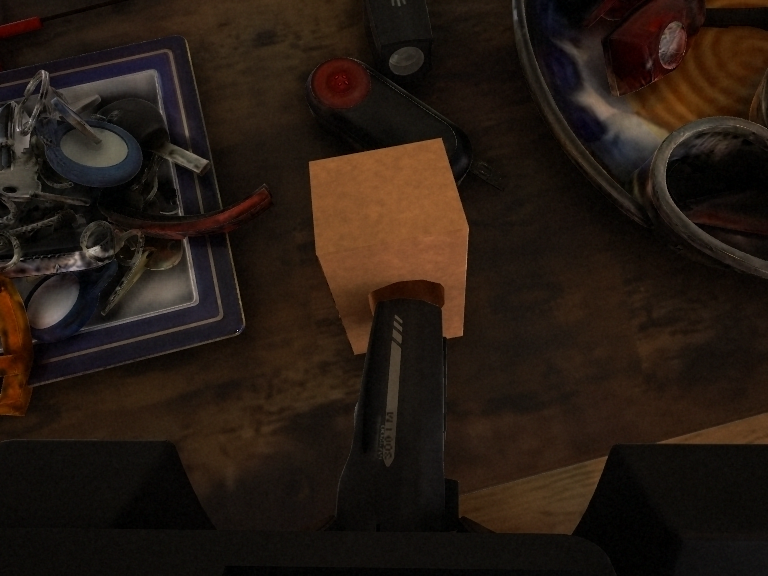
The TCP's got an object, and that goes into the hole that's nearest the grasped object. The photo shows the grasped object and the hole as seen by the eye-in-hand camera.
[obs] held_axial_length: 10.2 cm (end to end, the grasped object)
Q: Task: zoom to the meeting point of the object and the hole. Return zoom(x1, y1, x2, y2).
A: zoom(250, 186, 640, 576)
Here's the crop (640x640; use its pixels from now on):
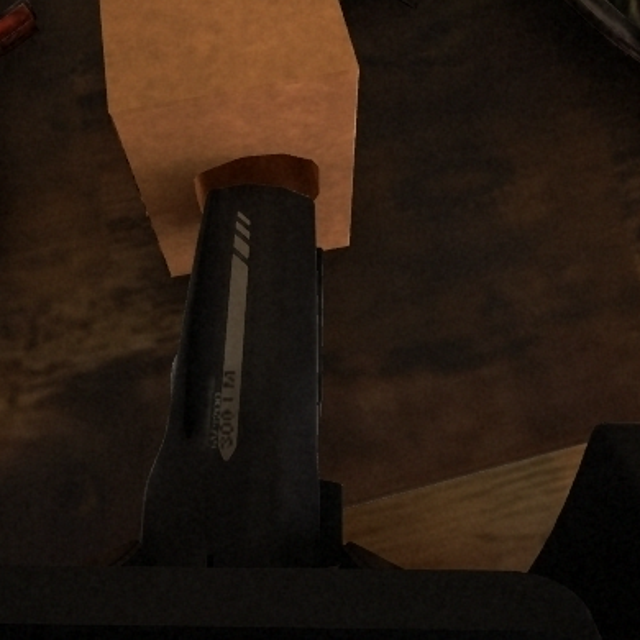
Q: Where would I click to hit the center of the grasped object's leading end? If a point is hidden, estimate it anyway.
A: (259, 206)
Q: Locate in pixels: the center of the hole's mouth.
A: (254, 191)
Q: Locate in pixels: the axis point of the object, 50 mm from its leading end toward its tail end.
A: (246, 427)
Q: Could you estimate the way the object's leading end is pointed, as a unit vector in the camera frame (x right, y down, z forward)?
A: [0.08, -0.87, 0.49]
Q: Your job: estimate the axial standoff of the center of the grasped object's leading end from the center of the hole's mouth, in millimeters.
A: 4.8 mm
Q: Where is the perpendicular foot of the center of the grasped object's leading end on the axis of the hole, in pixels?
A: (258, 209)
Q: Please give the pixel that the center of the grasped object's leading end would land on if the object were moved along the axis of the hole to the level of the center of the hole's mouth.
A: (256, 189)
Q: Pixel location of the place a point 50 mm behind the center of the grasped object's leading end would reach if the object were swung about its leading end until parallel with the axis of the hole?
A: (300, 420)
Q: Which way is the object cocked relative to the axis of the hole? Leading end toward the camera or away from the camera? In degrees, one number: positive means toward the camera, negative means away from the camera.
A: 3
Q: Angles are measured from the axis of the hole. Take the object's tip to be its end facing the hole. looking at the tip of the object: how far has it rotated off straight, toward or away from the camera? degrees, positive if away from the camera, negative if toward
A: -3°
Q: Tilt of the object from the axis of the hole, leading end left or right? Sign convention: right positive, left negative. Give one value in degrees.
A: 13
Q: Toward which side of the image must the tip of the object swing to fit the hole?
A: Left
